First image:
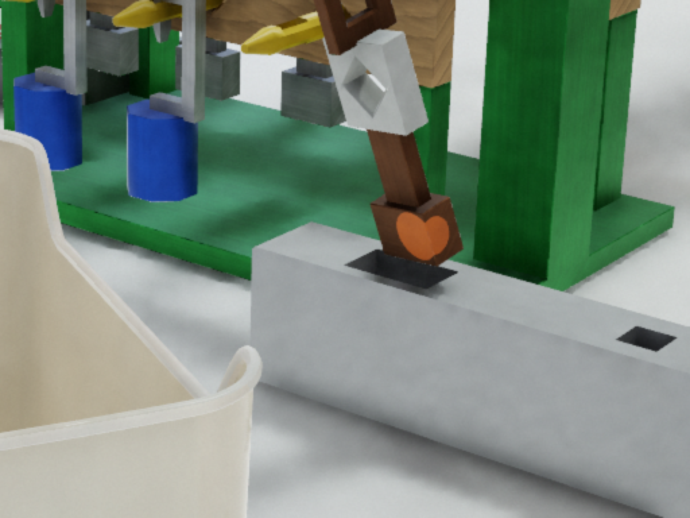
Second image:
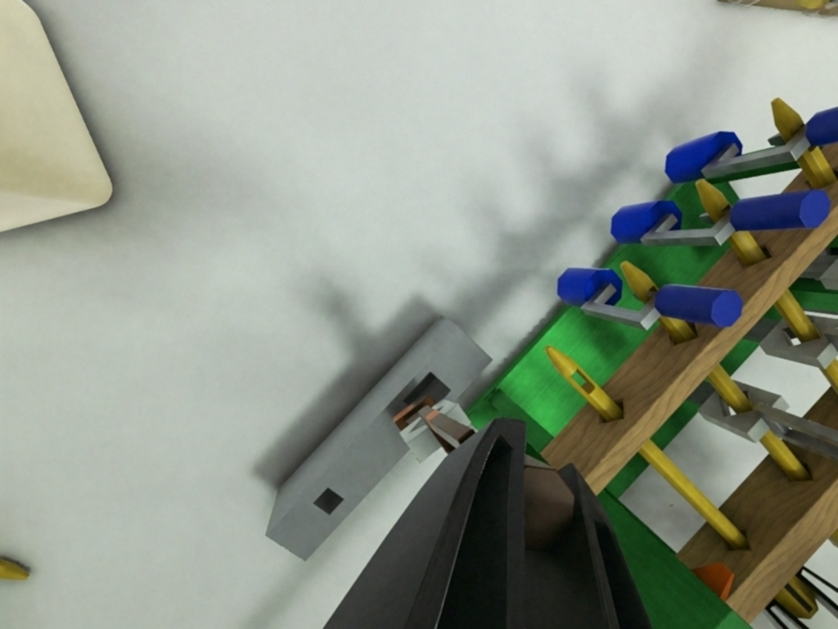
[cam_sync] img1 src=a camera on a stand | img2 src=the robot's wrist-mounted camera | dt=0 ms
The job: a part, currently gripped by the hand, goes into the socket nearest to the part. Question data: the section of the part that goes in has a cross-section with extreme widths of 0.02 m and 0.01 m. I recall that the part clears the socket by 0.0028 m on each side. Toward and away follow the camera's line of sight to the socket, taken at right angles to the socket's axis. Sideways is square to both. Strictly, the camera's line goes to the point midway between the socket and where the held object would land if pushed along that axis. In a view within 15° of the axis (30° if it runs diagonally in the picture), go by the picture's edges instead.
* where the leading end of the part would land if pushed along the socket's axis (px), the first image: (422, 276)
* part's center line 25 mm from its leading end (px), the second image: (422, 420)
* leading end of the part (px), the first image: (423, 252)
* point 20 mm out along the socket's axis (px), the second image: (432, 415)

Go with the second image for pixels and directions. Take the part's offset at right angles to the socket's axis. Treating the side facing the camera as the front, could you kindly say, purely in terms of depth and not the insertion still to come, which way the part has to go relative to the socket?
Toward the front

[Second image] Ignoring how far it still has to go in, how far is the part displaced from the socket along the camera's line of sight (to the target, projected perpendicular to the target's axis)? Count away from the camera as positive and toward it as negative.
+2 mm
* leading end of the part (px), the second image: (414, 414)
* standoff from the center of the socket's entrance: 7 mm
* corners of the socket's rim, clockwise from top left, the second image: (430, 371), (451, 390), (417, 426), (395, 408)
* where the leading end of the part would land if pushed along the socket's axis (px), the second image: (412, 408)
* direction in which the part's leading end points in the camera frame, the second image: [-0.15, 0.15, 0.98]
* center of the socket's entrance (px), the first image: (401, 268)

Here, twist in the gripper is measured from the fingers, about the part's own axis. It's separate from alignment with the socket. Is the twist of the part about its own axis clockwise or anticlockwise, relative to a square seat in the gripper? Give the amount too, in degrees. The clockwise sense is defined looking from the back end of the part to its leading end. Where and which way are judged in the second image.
13° clockwise
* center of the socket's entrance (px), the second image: (423, 399)

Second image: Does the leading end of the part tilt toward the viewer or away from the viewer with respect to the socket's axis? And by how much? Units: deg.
17° away

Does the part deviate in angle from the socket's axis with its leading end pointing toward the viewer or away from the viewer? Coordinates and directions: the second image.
away

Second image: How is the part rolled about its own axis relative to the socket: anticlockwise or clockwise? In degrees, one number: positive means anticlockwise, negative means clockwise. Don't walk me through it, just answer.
-13
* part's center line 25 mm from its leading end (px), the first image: (399, 164)
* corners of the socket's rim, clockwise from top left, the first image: (343, 265), (377, 248), (459, 271), (426, 289)
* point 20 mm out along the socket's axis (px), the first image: (404, 195)

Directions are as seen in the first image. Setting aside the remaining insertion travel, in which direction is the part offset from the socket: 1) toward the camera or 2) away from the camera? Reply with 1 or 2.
1
